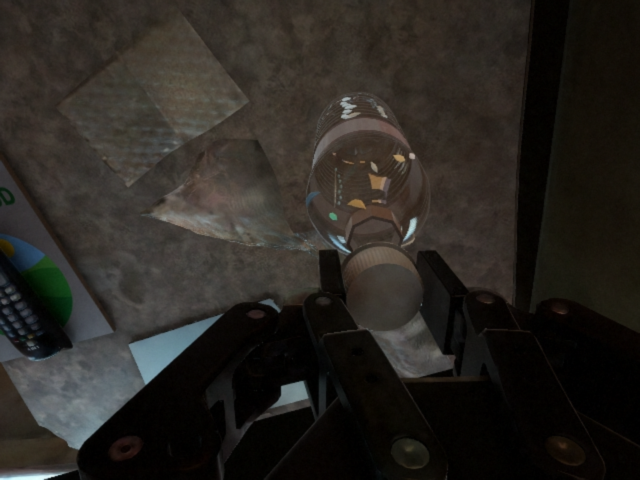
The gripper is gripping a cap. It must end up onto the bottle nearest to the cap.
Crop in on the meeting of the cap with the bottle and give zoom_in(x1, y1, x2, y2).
zoom_in(310, 200, 460, 350)
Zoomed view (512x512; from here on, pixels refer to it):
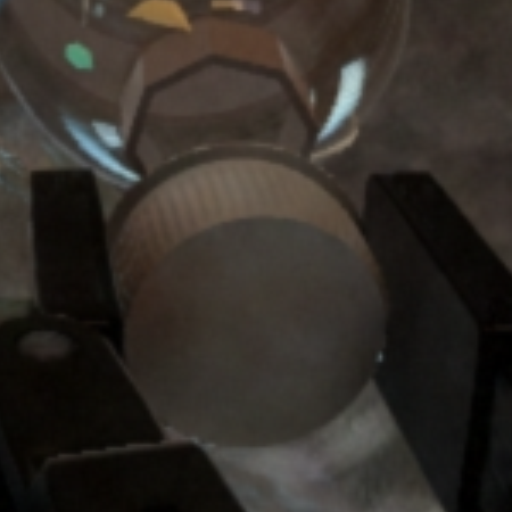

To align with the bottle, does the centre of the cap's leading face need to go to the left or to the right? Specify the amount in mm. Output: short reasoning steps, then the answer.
Leading end at [230, 268], bottle at [221, 142]
Gap along the axis ≈ 25.1 mm
Pushed straight on, it lands at [213, 161]
Its miss has a component of 10.0 px to the left
Scale that way ≈ 8.02 px/mm
Offset = 10.0 / 8.02 = 1.2 mm
Answer: right, 1.2 mm

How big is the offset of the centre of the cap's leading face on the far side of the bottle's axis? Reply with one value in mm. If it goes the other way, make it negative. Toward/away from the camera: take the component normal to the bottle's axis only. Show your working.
Leading end at [230, 268], bottle at [221, 142]
Gap along the axis ≈ 25.1 mm
Pushed straight on, it lands at [213, 161]
Its miss has a component of 17.7 px further from the camera
Scale that way ≈ 7.0 px/mm
Offset = 17.7 / 7.0 = 2.5 mm
Answer: +2.5

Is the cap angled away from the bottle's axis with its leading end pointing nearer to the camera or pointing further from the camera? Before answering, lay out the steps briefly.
If it were straight, the cap would be seen about 33° from end-on
It's seen about 28° from end-on
Its tail end leans 33 - 28 = 5° nearer to the camera, so its leading end points further from the camera
Answer: further

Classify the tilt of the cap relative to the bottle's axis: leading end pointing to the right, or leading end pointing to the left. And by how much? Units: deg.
left, 6°

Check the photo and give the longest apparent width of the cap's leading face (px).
276 px

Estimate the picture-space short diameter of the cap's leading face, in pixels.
244 px

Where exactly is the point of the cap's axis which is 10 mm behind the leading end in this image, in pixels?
[245, 310]

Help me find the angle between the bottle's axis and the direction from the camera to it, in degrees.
28°

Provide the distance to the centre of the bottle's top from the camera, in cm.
19.2 cm

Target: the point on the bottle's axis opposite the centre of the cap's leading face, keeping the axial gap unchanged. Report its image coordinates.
[238, 247]

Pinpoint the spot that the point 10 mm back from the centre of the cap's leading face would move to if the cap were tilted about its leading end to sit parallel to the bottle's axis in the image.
[237, 319]
